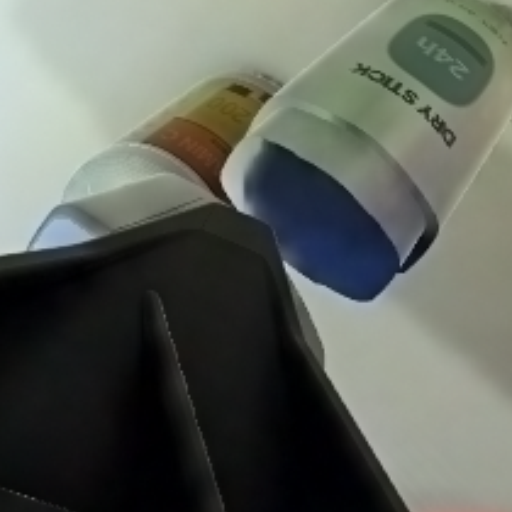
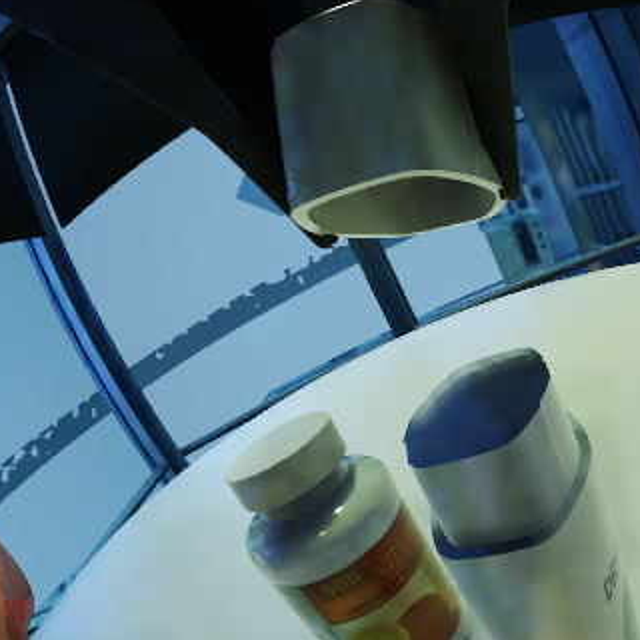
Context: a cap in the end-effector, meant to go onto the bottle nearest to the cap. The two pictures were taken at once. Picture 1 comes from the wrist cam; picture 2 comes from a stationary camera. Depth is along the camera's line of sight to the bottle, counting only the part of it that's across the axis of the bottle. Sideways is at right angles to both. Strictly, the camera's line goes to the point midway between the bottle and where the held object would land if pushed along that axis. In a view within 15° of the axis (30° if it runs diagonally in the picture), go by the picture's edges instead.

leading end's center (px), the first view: [215, 292]
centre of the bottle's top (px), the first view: [305, 218]
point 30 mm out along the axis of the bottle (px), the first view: [232, 301]
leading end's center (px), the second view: [411, 212]
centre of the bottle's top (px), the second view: [478, 396]
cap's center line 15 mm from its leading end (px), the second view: [395, 129]
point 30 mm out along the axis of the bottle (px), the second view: [405, 228]
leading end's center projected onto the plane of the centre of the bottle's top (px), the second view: [485, 387]
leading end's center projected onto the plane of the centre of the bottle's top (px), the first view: [295, 205]

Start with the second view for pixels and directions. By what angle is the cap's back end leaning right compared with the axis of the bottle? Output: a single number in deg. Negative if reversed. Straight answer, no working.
12

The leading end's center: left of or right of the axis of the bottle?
right

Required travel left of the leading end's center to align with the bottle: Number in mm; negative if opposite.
2

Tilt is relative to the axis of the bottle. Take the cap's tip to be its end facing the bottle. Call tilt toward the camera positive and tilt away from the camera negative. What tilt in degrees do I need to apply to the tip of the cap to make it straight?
-10°

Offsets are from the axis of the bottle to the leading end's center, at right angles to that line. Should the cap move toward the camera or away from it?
toward

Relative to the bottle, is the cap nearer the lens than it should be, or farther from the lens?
Farther

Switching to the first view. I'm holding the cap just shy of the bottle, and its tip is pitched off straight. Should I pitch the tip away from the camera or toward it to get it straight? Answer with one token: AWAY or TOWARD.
TOWARD

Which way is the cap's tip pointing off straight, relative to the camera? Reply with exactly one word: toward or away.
away

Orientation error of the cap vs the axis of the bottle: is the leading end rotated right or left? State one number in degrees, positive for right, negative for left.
13
